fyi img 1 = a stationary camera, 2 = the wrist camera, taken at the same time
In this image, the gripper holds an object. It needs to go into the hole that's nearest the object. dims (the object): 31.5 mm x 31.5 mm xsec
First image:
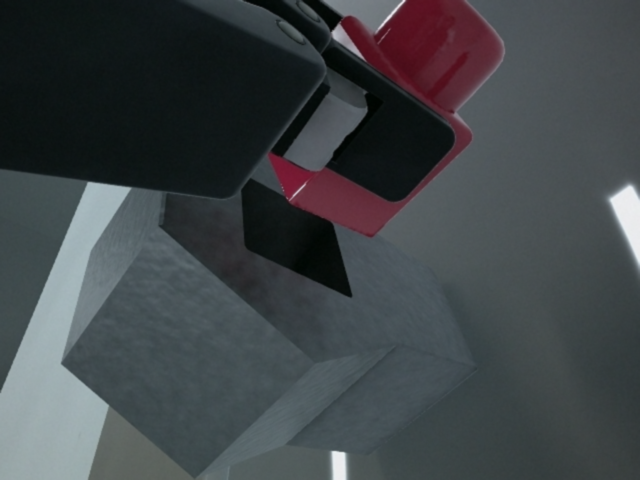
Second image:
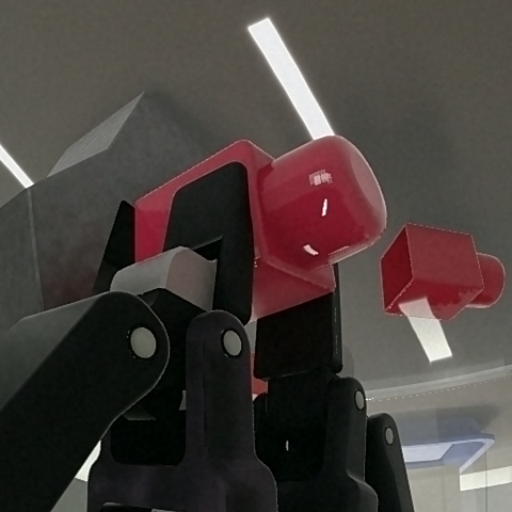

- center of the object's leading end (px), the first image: [313, 182]
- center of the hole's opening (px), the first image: [294, 233]
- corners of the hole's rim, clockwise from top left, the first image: [239, 172], [332, 222], [353, 299], [244, 248]
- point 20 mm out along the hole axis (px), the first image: [338, 182]
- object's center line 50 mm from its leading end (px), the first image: [451, 33]
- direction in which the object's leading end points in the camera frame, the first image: [-0.64, 0.65, 0.41]
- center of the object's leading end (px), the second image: [178, 268]
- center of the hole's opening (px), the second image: [151, 273]
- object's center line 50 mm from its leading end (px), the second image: [340, 194]
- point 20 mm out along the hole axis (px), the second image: [199, 255]
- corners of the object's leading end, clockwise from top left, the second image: [134, 199], [211, 235], [221, 332], [135, 311]
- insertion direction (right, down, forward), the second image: [-0.76, 0.43, 0.49]
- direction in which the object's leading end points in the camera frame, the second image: [-0.76, 0.46, 0.46]
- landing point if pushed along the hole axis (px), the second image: [141, 282]
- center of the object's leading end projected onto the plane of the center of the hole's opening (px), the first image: [280, 221]

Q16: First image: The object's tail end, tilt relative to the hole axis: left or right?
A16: right

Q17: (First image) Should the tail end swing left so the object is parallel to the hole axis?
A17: yes

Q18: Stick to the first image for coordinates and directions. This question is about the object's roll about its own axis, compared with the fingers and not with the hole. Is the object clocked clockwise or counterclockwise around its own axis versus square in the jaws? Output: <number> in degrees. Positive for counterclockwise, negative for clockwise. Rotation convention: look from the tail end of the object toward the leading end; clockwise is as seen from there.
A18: 11

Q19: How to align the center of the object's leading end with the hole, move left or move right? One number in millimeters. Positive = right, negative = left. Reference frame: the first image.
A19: 5.2

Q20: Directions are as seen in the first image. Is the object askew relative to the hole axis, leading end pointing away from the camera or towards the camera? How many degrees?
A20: towards, 1°

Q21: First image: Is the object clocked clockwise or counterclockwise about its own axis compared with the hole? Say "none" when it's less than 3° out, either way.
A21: counterclockwise

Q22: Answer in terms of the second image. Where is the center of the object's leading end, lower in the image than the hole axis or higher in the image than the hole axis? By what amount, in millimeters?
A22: lower, 1.4 mm

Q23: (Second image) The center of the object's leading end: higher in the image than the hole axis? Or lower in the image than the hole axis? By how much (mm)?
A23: lower, 1.4 mm

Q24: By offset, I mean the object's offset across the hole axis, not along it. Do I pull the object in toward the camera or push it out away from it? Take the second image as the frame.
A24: Push it out away from the camera, 5.0 mm.
